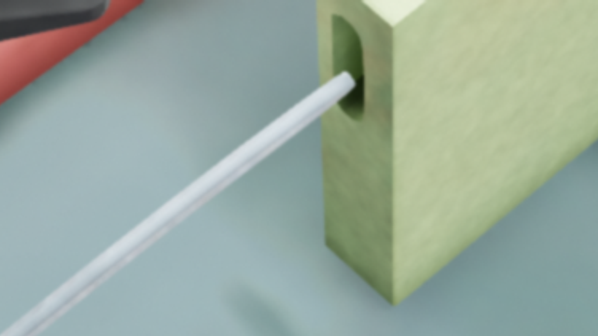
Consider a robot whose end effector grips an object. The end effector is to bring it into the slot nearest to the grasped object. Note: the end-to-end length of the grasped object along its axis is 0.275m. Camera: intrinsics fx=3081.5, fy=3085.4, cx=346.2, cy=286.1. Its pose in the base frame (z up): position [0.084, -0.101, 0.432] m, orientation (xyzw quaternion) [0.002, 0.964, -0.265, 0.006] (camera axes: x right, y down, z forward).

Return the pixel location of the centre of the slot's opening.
(348, 70)
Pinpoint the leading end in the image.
(349, 80)
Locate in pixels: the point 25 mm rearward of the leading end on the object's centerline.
(222, 178)
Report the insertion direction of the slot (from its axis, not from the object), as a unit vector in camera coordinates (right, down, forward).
[0.73, -0.59, 0.34]
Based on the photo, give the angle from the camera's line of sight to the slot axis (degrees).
67 degrees
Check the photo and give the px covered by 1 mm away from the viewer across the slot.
2.6
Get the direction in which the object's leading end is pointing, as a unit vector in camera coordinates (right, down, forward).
[0.73, -0.59, 0.35]
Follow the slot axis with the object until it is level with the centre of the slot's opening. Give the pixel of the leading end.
(360, 71)
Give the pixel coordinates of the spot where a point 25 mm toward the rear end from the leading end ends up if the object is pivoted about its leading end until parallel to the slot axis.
(222, 179)
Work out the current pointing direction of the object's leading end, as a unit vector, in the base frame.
[-0.73, -0.68, -0.01]
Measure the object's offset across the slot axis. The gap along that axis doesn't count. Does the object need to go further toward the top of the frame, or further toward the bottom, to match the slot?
Further toward the top
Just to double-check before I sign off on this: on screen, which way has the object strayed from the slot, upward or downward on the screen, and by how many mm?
Downward, 1.2 mm
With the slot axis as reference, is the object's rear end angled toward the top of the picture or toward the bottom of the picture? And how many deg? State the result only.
0 degrees
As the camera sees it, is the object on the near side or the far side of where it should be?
the near side
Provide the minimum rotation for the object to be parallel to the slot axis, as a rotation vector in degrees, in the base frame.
[-1, 1, 0]
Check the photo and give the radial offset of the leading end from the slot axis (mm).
3.3 mm
